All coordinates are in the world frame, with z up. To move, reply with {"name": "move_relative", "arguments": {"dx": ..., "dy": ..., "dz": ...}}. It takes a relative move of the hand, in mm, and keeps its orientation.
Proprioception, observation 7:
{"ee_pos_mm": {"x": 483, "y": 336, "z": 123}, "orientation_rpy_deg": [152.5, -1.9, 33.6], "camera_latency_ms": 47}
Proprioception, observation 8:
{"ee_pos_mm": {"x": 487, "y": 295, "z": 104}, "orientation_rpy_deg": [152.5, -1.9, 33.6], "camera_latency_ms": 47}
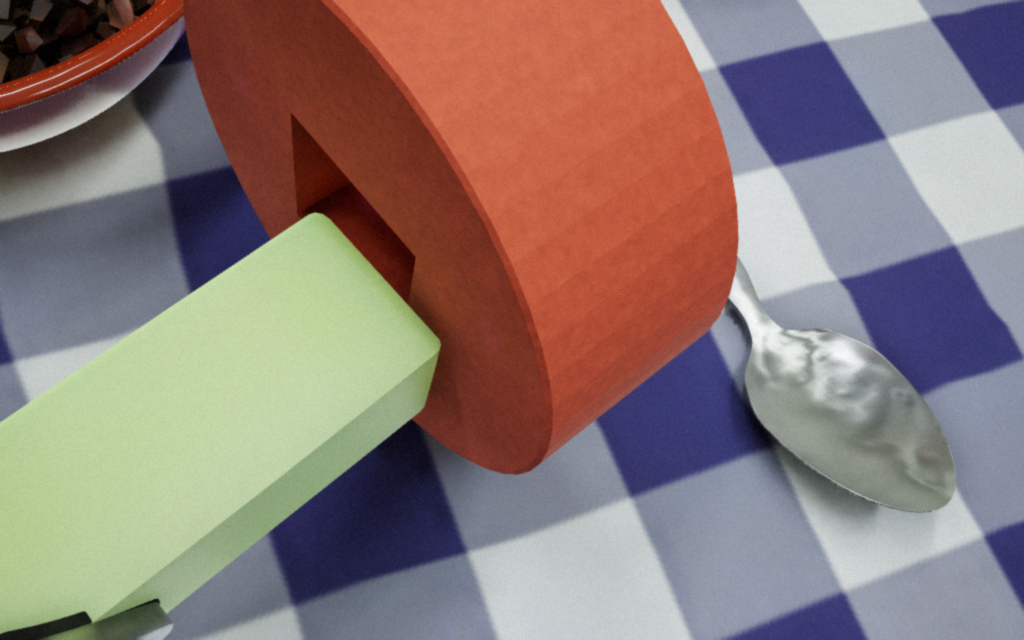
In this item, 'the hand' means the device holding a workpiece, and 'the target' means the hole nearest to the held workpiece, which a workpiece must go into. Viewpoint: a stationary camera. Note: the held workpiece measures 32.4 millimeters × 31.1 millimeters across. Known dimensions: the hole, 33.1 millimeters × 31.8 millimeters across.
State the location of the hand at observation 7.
{"x": 483, "y": 336, "z": 123}

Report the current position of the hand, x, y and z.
{"x": 487, "y": 295, "z": 104}
